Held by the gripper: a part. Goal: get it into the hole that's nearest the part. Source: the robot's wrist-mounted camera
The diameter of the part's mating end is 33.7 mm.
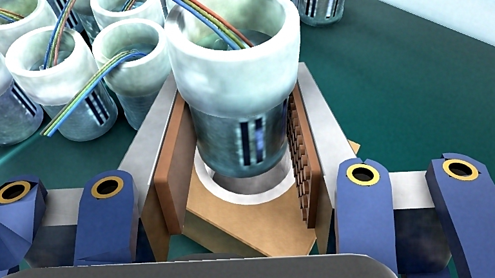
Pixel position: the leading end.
[242, 140]
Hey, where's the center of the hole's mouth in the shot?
[248, 154]
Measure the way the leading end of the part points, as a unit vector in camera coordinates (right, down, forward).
[0.04, 0.62, 0.79]
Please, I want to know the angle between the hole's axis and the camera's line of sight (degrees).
32°
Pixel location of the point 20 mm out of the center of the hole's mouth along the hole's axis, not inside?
[247, 124]
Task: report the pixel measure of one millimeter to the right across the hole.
2.5
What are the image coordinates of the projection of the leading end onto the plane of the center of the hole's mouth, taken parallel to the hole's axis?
[243, 154]
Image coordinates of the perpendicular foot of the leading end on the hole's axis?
[247, 140]
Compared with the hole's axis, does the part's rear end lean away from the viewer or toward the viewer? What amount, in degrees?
Away, 4°
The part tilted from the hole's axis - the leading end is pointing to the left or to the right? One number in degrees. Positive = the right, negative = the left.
1
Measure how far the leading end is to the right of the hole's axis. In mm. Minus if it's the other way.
-2
